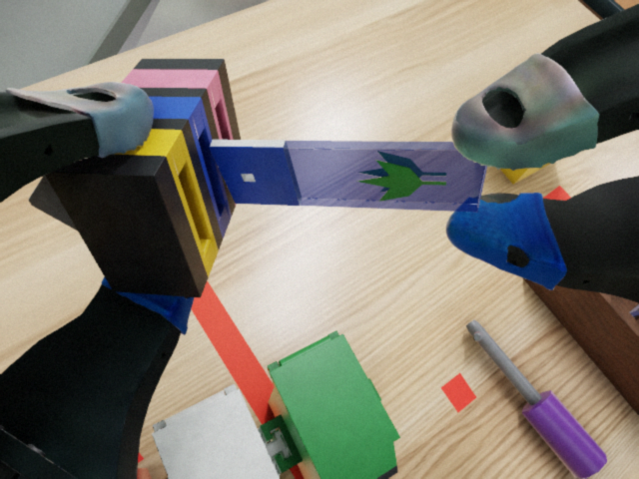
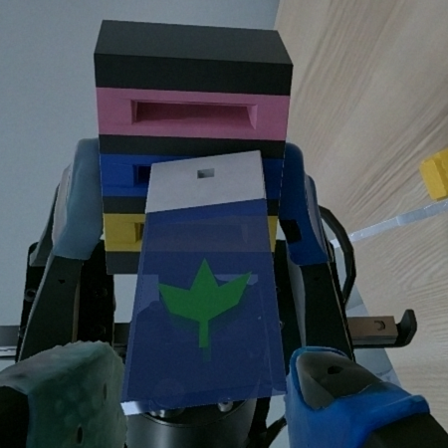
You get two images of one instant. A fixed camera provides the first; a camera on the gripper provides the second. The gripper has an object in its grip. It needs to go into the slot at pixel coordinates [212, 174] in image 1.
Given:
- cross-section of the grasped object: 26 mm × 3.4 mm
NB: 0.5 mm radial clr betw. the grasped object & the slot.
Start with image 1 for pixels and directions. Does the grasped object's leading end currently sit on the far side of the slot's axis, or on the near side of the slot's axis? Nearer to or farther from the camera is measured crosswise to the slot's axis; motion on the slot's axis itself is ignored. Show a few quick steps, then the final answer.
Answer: Image 1: leading end at x=223, y=173, slot at x=212, y=174
Image 2: leading end at x=207, y=162, slot at x=193, y=177
Let g be the gap along the axis, d the offset away from image 1's camera, and s the offset downward in image 1
s ≈ -0.4 mm
In image 1 it looks 3.3 mm out along the axis: 0.94 g + 0.35 d = 3.3
In image 2 it looks -3.3 mm out along the axis: 0.45 g - 0.66 d + 0.61 s = -3.3
Solving: g = 1.4 mm, d = 5.6 mm
Answer: far side

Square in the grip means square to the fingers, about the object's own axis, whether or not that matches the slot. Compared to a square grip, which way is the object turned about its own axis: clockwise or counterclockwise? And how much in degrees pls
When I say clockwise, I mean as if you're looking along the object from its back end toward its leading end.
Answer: 6° counterclockwise

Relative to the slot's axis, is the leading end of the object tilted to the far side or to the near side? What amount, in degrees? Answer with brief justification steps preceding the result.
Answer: If it were straight, the object would be seen about 71° from end-on
It's seen about 66° from end-on
Its back end leans 71 - 66 = 5° to the near side, so its leading end points to the far side
Answer: 5° to the far side

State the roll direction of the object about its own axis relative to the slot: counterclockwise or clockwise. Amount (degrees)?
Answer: 11° counterclockwise

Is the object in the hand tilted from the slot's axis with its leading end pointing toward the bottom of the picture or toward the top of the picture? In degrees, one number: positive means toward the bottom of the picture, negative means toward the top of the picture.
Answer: 0

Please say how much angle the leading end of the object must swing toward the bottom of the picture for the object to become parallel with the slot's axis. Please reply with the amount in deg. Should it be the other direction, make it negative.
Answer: 0
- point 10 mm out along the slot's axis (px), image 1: x=245, y=175
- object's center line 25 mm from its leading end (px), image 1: x=303, y=175
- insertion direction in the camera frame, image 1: [-0.99, -0.05, 0.14]
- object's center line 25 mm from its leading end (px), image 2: x=206, y=219
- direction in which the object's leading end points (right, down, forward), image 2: [-0.09, -0.62, 0.78]
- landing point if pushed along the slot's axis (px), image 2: x=206, y=160
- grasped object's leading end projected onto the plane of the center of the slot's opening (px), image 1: x=219, y=173
